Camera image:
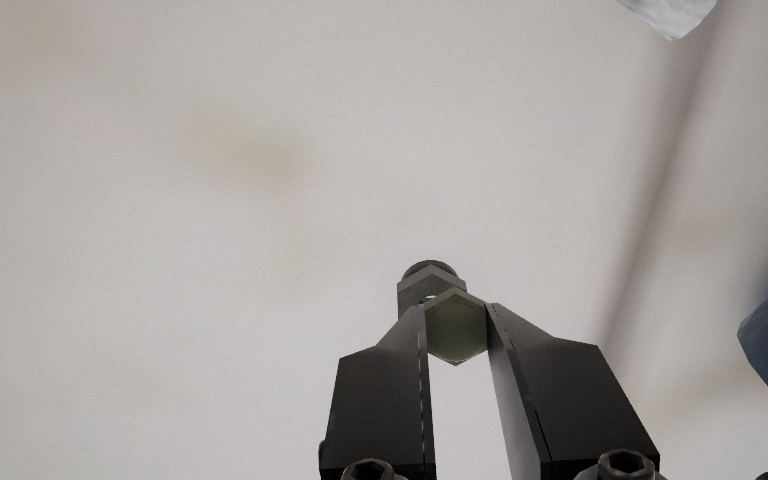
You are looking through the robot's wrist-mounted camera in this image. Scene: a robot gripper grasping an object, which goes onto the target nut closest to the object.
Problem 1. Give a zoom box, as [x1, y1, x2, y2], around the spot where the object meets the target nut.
[340, 240, 530, 430]
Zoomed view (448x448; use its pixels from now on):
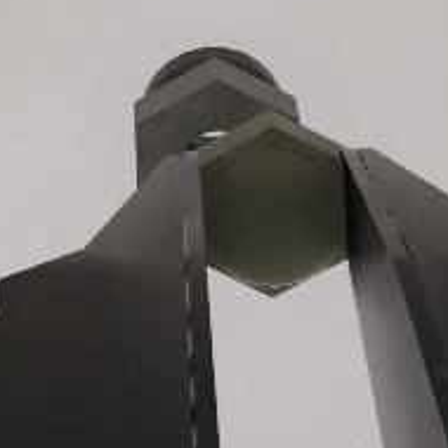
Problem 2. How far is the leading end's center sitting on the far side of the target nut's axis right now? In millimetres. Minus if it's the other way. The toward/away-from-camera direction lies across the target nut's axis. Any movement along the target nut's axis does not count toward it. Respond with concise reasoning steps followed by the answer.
Leading end at [269, 190], target nut at [219, 169]
Gap along the axis ≈ 8.3 mm
Pushed straight on, it lands at [261, 145]
Its miss has a component of 18.2 px nearer to the camera
Scale that way ≈ 10.65 px/mm
Offset = 18.2 / 10.65 = 1.7 mm
Answer: -1.7
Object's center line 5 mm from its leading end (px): [273, 219]
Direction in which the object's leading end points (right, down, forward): [0.02, -0.35, 0.94]
